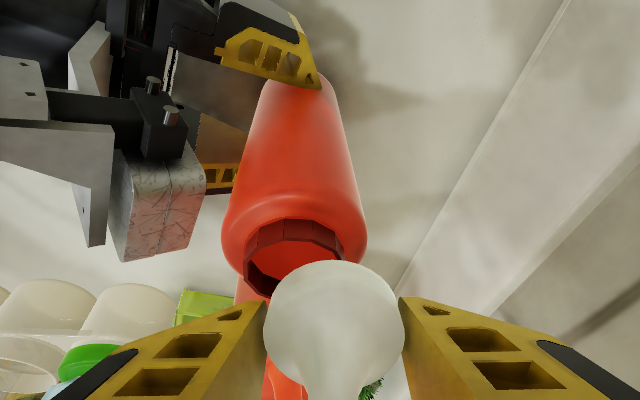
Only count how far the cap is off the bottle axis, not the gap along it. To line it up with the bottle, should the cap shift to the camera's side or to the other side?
the camera's side
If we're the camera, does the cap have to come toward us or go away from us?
toward us
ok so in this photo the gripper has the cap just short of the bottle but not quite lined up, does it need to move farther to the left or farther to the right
farther to the left
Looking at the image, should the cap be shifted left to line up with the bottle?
Yes
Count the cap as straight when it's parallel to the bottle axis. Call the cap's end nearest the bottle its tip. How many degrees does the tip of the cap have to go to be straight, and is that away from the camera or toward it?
17.5°, toward the camera
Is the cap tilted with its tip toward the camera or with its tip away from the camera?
It's tilted 17.5° with its tip away from the camera.
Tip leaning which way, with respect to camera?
Away from the camera.
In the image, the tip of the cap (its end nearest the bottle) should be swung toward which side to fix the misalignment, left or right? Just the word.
left
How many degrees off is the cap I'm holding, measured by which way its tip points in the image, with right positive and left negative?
4.9°
